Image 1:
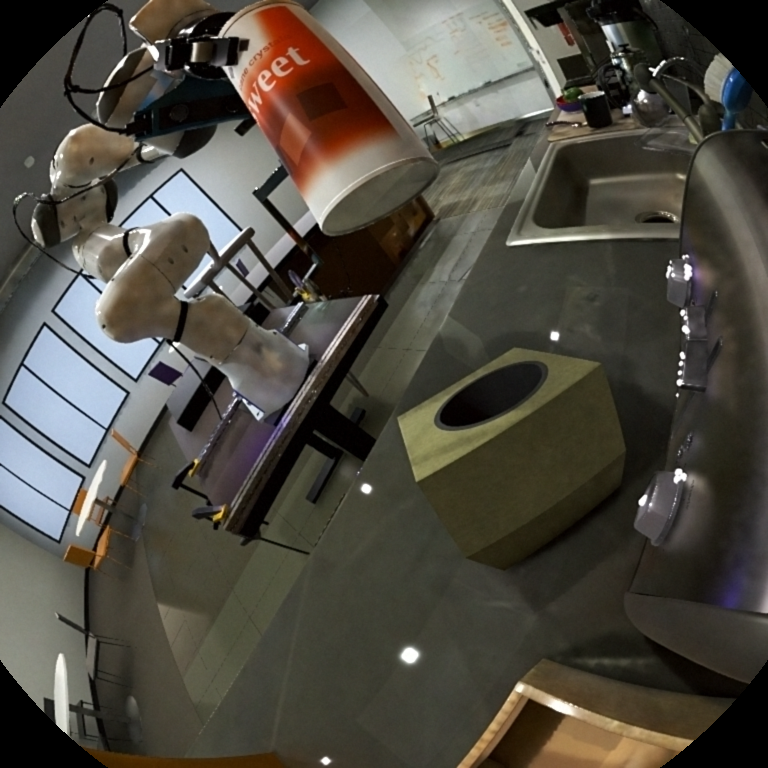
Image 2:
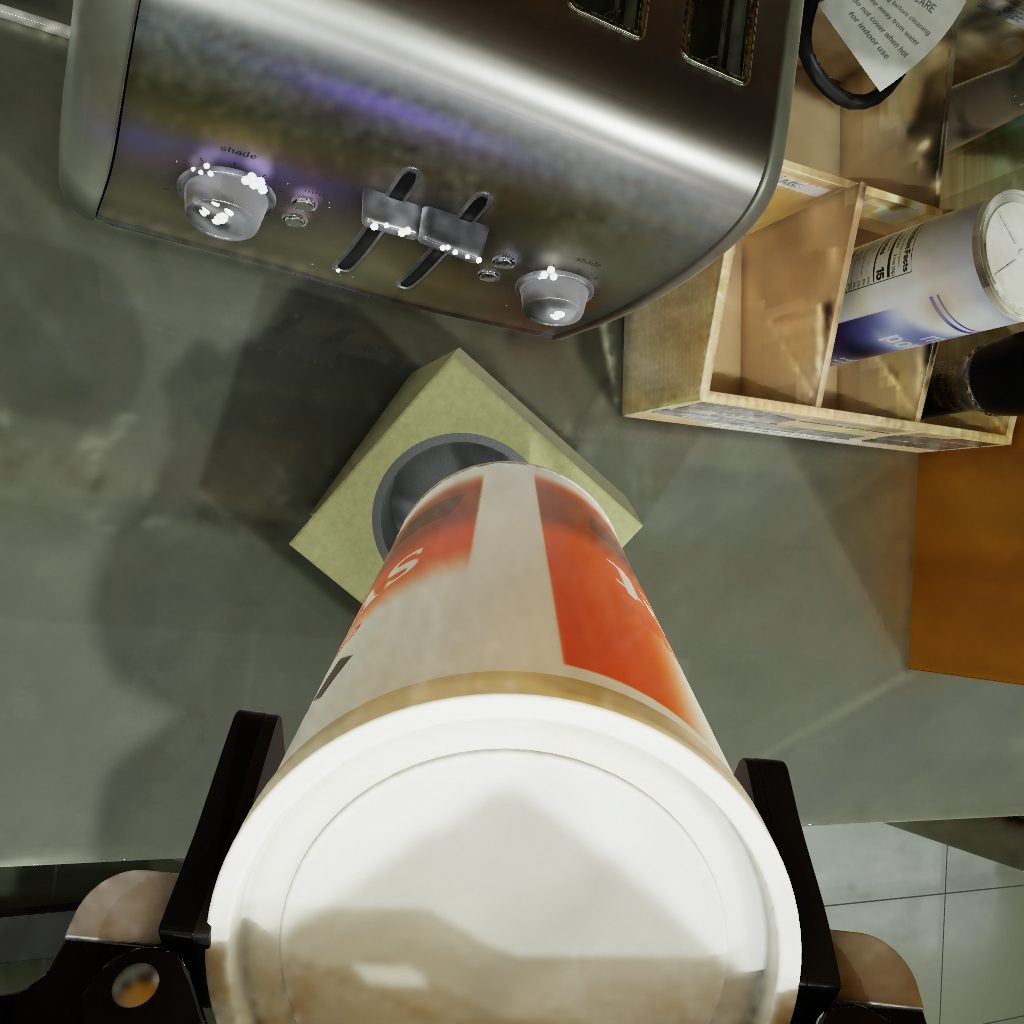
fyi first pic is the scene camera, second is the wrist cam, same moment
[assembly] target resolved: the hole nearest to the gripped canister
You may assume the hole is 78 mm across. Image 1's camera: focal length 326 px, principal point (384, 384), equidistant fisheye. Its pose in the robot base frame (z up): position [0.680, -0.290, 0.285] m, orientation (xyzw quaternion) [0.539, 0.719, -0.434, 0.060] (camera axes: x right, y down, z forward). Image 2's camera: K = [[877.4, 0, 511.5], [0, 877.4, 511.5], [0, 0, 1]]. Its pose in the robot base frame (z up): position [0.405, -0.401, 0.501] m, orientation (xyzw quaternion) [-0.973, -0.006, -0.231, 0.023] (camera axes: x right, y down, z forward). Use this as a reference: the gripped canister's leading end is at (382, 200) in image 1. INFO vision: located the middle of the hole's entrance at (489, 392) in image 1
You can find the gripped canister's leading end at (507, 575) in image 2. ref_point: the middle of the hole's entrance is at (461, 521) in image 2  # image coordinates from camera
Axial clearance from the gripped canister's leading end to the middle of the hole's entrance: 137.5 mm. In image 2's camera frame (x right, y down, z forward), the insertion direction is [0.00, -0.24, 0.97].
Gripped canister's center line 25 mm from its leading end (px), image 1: (360, 167)
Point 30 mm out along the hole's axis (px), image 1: (470, 354)
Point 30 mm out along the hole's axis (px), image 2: (458, 538)
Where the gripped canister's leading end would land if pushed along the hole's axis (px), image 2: (507, 487)
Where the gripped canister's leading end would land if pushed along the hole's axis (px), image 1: (498, 406)
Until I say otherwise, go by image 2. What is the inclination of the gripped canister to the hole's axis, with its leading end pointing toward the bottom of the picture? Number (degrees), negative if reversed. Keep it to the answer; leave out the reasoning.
1
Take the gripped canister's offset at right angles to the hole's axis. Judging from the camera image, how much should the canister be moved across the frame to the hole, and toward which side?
22 mm toward the left
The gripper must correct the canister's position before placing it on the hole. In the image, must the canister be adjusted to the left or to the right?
To the left
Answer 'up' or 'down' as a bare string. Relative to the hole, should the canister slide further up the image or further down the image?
down
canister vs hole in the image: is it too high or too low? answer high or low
high
